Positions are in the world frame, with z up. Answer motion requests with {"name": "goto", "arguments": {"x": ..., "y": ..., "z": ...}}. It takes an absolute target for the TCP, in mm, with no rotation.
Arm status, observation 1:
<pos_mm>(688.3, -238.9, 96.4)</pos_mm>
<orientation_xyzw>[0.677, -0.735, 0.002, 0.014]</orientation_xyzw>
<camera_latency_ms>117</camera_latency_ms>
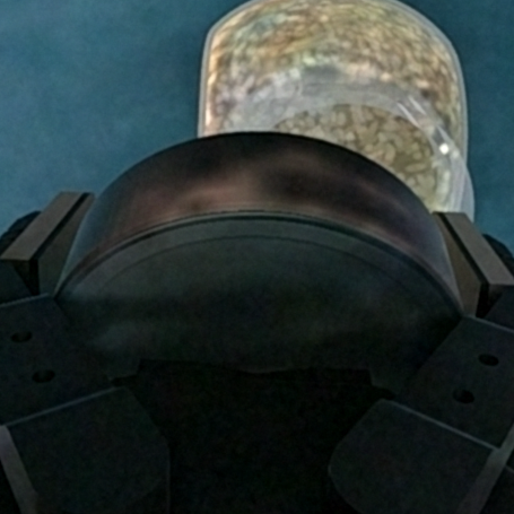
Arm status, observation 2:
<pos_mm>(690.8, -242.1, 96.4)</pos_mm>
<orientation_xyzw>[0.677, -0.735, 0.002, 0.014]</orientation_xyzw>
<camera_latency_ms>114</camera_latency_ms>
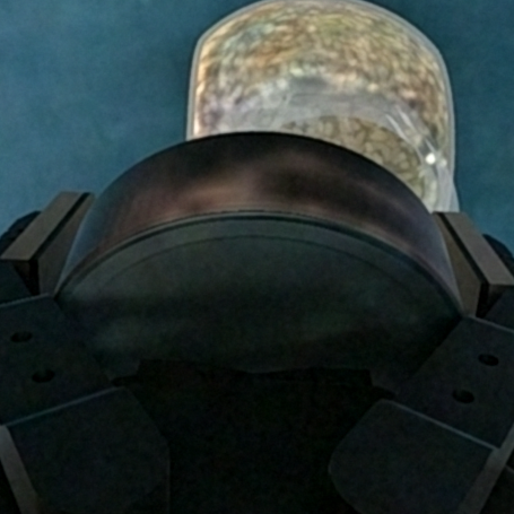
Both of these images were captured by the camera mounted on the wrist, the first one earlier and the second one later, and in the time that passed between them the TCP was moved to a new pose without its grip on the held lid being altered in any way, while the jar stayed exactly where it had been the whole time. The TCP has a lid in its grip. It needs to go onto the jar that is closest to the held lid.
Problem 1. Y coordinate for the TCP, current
-242.1
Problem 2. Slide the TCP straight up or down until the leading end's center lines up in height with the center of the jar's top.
{"name": "goto", "arguments": {"x": 690.8, "y": -242.1, "z": 61.9}}
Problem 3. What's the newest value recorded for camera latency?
114 ms
